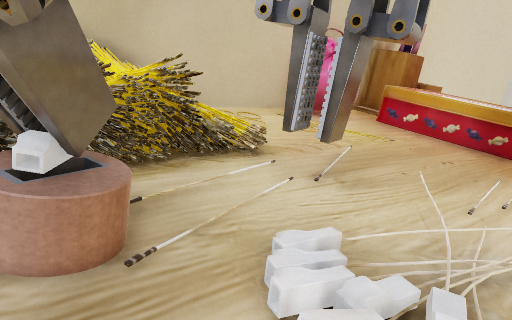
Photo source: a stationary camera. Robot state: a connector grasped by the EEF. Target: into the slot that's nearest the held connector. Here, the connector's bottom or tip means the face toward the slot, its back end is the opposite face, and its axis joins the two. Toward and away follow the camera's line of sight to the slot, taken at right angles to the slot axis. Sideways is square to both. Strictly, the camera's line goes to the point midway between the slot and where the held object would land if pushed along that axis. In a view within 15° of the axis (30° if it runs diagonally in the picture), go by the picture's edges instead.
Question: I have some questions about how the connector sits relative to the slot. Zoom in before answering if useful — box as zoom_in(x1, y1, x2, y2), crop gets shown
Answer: zoom_in(0, 50, 170, 220)
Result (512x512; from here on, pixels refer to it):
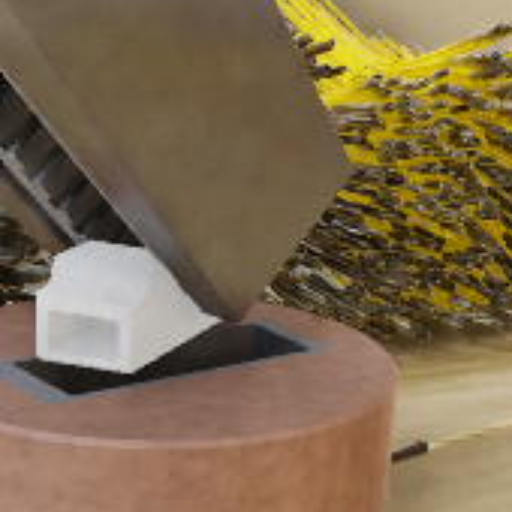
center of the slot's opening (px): (172, 355)
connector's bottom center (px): (152, 330)
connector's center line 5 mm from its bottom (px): (153, 287)
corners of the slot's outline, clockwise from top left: (10, 363), (253, 323), (312, 349), (71, 396)
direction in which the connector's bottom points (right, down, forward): [-0.16, 0.95, 0.28]
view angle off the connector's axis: 71°
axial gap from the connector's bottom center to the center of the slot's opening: 0.6 mm
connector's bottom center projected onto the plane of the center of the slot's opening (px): (152, 334)

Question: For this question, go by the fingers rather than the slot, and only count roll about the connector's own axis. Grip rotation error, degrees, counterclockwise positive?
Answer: +19°

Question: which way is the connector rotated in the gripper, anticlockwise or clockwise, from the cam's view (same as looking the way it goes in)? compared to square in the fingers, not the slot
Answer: anticlockwise

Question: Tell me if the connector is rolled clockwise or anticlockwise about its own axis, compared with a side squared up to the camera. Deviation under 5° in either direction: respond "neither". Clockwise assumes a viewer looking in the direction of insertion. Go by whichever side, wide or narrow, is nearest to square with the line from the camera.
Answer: clockwise

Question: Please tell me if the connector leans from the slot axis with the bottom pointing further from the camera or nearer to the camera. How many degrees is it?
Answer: 0°

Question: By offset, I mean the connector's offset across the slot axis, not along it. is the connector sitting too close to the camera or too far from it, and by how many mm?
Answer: too far from the camera, 6.7 mm

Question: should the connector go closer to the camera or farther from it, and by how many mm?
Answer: closer to the camera, 6.7 mm

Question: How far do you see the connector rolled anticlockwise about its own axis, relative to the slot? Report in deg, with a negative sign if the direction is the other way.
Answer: +30

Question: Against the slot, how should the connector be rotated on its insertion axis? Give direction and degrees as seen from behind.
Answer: Clockwise 30°

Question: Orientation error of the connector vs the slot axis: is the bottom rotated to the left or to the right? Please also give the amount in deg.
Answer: right, 1°

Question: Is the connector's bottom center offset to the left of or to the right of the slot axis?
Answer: left

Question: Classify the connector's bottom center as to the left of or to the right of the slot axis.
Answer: left
